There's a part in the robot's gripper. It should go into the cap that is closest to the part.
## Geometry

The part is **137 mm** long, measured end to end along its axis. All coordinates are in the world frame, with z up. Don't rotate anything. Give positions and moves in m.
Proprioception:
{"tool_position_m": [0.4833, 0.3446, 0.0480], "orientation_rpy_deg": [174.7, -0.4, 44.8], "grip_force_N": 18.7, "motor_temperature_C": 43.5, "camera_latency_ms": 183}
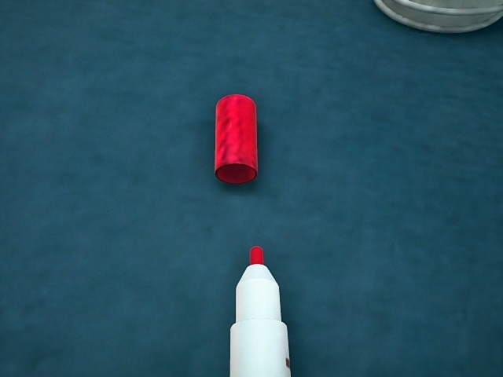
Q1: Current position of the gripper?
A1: [0.4833, 0.3446, 0.0480]

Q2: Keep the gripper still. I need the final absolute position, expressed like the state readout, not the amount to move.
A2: [0.4833, 0.3446, 0.0480]
